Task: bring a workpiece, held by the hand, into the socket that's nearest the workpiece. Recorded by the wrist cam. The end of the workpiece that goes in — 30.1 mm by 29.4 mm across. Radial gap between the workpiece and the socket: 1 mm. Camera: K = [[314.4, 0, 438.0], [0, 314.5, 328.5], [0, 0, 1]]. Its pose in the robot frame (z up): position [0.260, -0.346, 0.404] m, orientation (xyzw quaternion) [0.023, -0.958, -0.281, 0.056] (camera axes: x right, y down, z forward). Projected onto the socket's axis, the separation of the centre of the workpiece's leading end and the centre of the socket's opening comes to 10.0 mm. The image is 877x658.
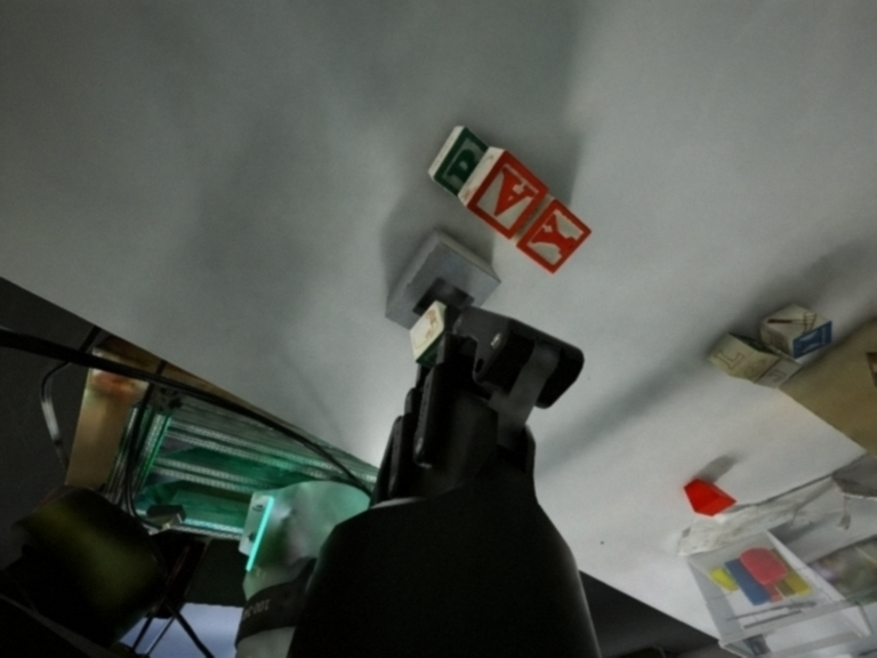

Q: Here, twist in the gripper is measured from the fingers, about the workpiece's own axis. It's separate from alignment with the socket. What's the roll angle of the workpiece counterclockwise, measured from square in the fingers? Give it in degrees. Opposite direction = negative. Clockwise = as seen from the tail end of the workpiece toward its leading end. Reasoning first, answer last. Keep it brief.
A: Across its leading end, its midline runs from (426, 339) to (453, 309)
Square in the fingers, that would run from (430, 340) to (449, 307)
So it's rolled about 11° clockwise
Answer: -11
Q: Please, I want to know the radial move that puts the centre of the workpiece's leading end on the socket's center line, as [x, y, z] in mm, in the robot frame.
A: [-3.2, -9.6, 0.0]
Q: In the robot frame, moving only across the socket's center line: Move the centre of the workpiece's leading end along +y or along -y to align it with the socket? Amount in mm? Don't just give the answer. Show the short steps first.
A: Move right ≈ 5.5 mm, along [-0.97, -0.25, 0.00]
Move to the far side ≈ -8.5 mm, along [-0.25, 0.97, 0.00]
y: 5.5 × -0.25 + -8.5 × 0.97 = -9.6 mm
Answer: -y, 9.6 mm
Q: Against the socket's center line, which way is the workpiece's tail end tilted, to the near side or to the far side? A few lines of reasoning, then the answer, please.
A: If it were straight, the workpiece would be seen about 33° from end-on
It's seen about 39° from end-on
Its tail end leans 39 - 33 = 6° to the far side, so its leading end points to the near side
Answer: Far side
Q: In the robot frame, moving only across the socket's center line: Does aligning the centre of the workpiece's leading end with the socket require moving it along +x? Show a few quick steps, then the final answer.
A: Move right ≈ 5.5 mm, along [-0.97, -0.25, 0.00]
Move to the far side ≈ -8.5 mm, along [-0.25, 0.97, 0.00]
x: 5.5 × -0.97 + -8.5 × -0.25 = -3.2 mm
Answer: No
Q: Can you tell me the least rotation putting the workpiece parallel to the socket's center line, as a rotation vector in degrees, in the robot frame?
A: [5, 6, 0]
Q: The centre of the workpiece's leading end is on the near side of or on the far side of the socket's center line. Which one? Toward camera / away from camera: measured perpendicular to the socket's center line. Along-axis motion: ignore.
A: Far side
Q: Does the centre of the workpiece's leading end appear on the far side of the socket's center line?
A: Yes
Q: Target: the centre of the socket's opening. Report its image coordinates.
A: (443, 305)
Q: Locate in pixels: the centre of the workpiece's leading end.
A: (439, 324)
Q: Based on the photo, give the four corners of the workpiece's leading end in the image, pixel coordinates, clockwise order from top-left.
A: (435, 299), (469, 318), (442, 347), (408, 330)
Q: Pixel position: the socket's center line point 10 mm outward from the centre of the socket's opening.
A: (445, 312)
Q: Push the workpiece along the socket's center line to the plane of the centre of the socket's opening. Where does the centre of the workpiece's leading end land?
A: (438, 317)
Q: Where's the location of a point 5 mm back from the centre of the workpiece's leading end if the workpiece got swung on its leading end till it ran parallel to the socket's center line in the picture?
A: (440, 328)
